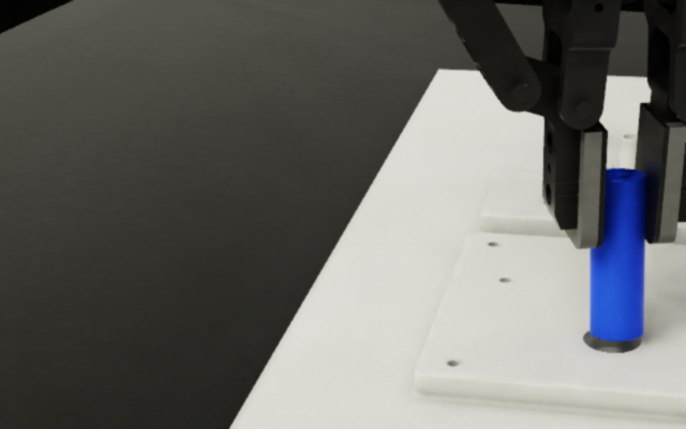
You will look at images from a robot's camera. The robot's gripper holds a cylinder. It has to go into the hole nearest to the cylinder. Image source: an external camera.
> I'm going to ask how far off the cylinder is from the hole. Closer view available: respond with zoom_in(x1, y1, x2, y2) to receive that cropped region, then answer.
zoom_in(426, 90, 686, 350)
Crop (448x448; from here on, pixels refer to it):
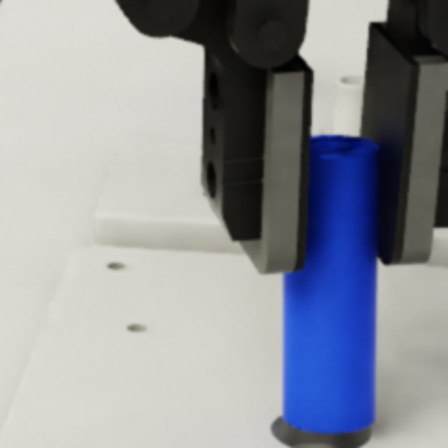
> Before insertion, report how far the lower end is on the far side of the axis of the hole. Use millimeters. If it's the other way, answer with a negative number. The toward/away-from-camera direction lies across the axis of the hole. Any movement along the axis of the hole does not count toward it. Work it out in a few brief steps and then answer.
Lower end at x=329, y=419, hole at x=321, y=430
Gap along the axis ≈ 1.5 mm
Pushed straight in, it lands at x=328, y=427
Its miss has a component of 3.5 px farther from the camera
Scale that way ≈ 2.55 px/mm
Offset = 3.5 / 2.55 = 1.4 mm
Answer: 1.4
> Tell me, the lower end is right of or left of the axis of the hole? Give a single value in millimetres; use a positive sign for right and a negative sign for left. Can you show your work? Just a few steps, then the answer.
Lower end at x=329, y=419, hole at x=321, y=430
Gap along the axis ≈ 1.5 mm
Pushed straight in, it lands at x=328, y=427
Its miss has a component of 7.2 px right
Scale that way ≈ 5.8 px/mm
Offset = 7.2 / 5.8 = 1.2 mm
Answer: 1.2
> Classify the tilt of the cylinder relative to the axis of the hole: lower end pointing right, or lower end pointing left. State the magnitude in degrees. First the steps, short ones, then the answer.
Lower end at x=329, y=419
30 mm back along its center line: x=329, y=253
If it were straight, that would be at x=336, y=261
The difference has a component of 6.9 px left
At about 5.92 px/mm, that's 6.9 / 5.92 = 1.2 mm
Its tail end leans asin(1.2 / 30) = 2° that way, so its lower end points right
Answer: 2° right
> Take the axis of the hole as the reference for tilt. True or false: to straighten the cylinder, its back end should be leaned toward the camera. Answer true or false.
true
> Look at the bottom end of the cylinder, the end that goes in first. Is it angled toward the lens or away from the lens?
toward
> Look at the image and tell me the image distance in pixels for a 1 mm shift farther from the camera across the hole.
2.6
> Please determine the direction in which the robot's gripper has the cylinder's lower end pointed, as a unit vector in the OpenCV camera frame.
[0.04, 0.97, 0.25]
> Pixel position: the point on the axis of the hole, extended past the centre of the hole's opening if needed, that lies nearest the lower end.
x=321, y=422
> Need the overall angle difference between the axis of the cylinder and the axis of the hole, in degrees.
8
